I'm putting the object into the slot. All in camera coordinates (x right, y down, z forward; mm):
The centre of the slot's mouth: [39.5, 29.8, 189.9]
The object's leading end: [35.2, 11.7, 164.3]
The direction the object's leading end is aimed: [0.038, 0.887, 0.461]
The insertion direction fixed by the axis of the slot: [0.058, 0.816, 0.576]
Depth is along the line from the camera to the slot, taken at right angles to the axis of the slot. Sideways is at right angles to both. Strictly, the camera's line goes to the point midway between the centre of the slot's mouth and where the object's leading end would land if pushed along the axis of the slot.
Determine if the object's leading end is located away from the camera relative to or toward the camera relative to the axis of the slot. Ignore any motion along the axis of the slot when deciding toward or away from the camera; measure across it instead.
toward
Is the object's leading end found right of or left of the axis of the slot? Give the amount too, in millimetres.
left, 0.2 mm
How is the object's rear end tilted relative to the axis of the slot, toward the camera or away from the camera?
away
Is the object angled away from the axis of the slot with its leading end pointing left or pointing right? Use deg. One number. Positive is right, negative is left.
1
